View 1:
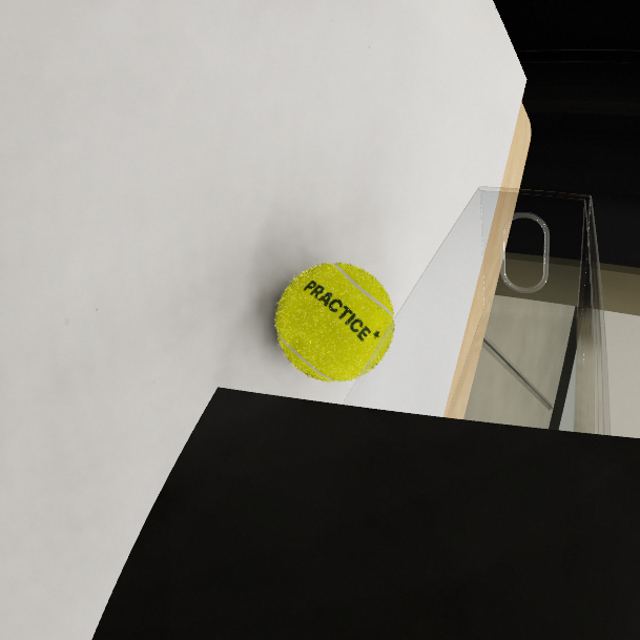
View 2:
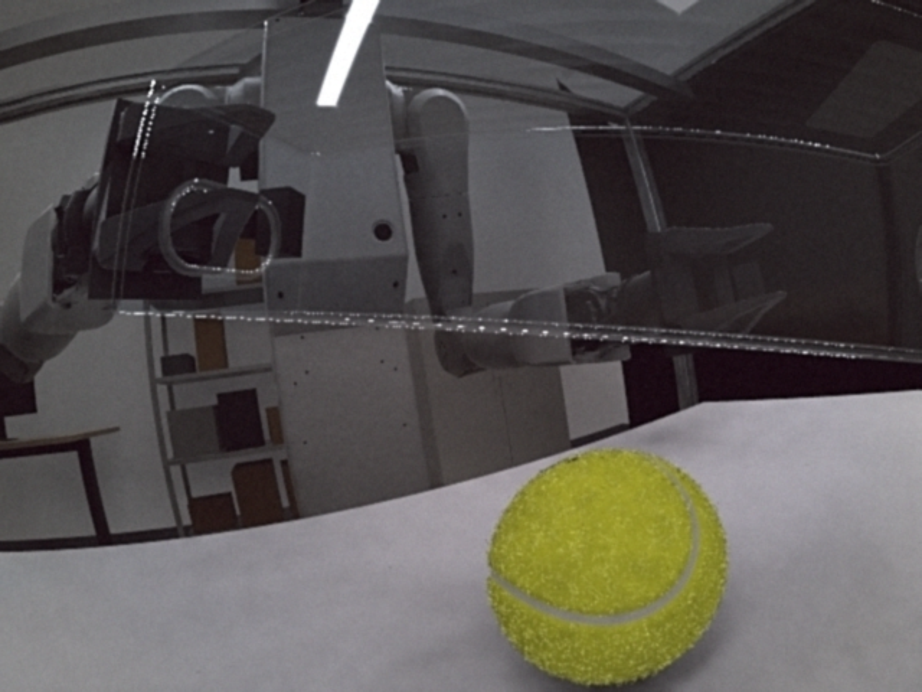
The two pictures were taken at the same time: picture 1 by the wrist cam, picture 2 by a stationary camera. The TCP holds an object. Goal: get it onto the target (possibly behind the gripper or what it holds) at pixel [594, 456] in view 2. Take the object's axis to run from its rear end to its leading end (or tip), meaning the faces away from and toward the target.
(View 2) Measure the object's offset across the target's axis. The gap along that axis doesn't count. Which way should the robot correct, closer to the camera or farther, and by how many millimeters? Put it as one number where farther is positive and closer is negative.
+3.3 mm

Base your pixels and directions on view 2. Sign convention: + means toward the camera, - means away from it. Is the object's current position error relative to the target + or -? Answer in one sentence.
The error is +.

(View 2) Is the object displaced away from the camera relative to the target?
No

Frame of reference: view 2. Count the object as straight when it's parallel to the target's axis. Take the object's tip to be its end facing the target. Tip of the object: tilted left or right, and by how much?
Left by 13.1°

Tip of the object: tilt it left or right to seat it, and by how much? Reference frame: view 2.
Right by 13.1°

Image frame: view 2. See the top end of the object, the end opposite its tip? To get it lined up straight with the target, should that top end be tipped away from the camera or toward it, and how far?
Away from the camera, 3.9 degrees.
